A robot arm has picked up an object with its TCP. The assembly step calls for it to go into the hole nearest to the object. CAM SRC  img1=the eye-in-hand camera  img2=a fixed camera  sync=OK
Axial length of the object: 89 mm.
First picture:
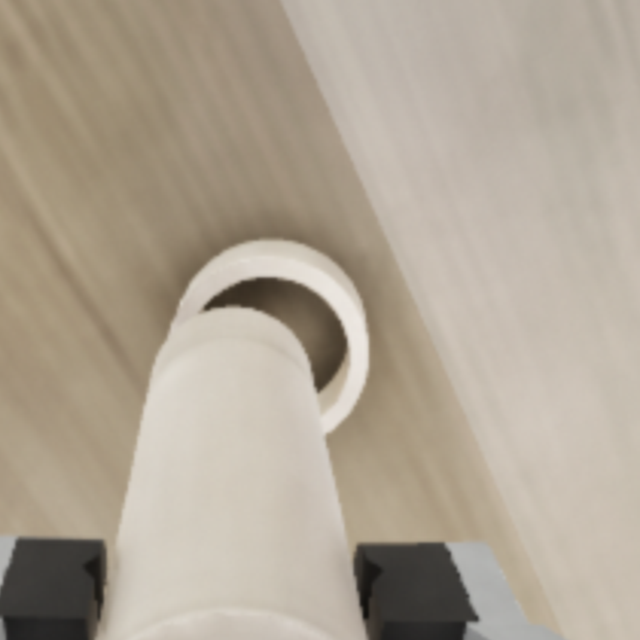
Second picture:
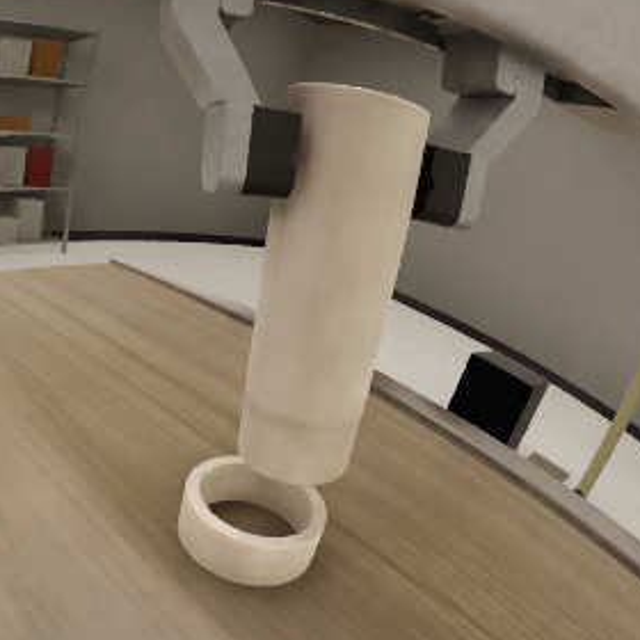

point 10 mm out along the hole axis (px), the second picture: (266, 467)
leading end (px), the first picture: (231, 384)
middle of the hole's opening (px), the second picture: (257, 497)
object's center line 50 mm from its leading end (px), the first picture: (233, 524)
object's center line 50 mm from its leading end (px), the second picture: (330, 266)
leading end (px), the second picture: (292, 453)
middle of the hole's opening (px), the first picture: (266, 360)
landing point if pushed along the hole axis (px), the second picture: (277, 498)
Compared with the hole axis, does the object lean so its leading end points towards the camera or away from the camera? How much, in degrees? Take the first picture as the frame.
away, 1°
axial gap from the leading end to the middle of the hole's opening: 15.1 mm
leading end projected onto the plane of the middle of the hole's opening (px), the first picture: (238, 356)
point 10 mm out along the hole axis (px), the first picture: (263, 379)
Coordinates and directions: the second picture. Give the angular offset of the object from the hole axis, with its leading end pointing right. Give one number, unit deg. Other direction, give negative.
5
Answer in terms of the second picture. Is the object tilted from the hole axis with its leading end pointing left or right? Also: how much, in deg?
right, 5°
